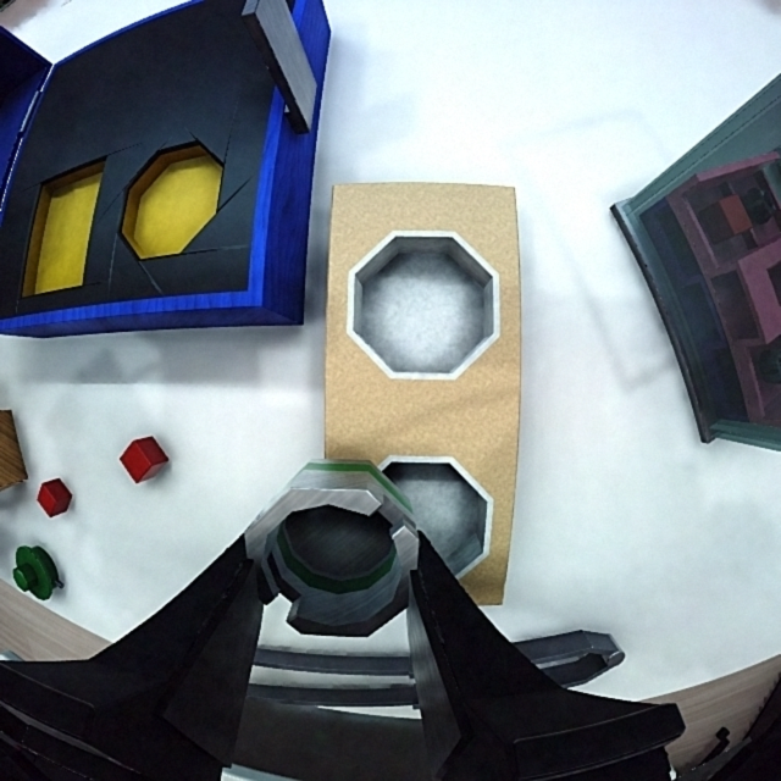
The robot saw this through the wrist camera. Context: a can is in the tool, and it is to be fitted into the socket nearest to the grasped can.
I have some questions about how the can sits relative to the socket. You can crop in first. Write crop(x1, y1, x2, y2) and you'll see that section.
crop(130, 240, 610, 720)
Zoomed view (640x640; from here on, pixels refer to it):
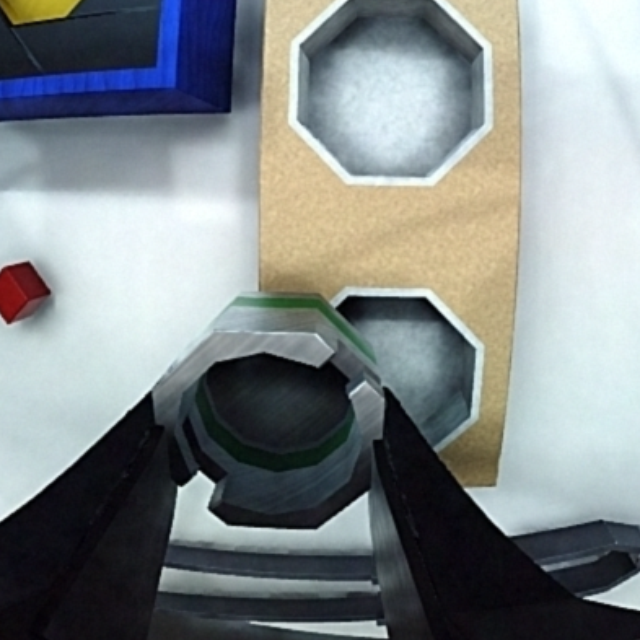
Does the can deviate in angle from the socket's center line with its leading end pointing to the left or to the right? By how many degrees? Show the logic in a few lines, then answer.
Leading end at [281, 378]
30 mm back along its center line: [266, 440]
If it were straight, that would be at [251, 436]
The difference has a component of 16.1 px to the right
At about 5.6 px/mm, that's 16.1 / 5.6 = 2.9 mm
Its rear end leans asin(2.9 / 30) = 6° that way, so its leading end points to the left
Answer: left, 6°
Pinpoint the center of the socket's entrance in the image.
[384, 383]
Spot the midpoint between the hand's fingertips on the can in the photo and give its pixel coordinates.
[276, 403]
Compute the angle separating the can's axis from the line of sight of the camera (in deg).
23°
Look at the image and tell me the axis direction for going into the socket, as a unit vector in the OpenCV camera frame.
[0.06, -0.03, 1.00]
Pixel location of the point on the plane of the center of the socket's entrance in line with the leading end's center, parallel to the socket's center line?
[286, 368]
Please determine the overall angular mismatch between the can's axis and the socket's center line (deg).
5°
